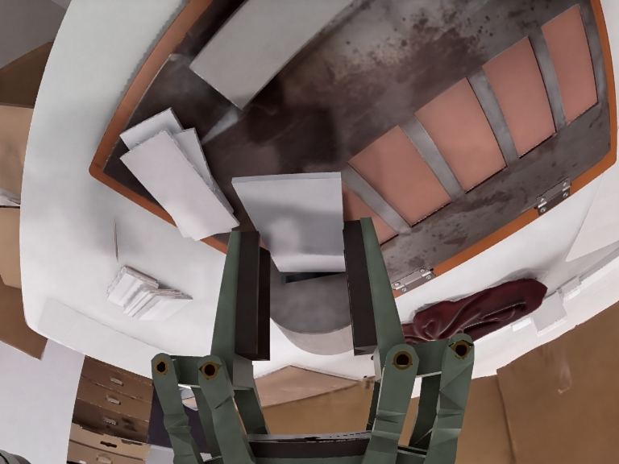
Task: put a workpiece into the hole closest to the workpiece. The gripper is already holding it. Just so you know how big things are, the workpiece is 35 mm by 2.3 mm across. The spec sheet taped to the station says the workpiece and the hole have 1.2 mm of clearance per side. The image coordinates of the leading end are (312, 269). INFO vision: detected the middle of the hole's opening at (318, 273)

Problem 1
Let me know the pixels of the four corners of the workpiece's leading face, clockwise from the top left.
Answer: (280, 267), (345, 267), (345, 271), (279, 271)
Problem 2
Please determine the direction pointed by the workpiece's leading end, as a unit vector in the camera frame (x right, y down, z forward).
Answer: [0.12, 0.49, 0.86]
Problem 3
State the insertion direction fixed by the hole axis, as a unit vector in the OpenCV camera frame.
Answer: [0.23, 0.65, 0.72]
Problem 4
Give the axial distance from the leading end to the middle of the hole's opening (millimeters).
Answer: 5 mm
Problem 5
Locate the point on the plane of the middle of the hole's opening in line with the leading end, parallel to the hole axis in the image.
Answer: (314, 275)
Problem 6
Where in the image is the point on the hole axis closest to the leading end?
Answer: (316, 268)
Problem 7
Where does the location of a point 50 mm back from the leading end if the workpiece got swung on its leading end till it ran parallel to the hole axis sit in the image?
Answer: (284, 201)
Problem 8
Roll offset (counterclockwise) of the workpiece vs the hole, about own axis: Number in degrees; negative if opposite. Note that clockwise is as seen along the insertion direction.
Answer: -9
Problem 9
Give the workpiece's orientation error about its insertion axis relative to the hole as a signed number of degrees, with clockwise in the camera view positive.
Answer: 9°
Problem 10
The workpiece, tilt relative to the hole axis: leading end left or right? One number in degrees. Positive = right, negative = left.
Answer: -2
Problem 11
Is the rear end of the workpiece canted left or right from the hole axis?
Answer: Right
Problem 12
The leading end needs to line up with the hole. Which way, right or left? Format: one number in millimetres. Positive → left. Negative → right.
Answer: -3
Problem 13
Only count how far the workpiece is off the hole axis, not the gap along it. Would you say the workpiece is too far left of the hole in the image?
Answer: Yes
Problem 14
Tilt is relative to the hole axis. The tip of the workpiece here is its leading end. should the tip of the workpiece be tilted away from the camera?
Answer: no
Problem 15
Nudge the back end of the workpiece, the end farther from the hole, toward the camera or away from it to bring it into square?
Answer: Away from it
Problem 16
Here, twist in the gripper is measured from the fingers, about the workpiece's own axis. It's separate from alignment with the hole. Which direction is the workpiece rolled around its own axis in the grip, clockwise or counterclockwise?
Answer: Clockwise
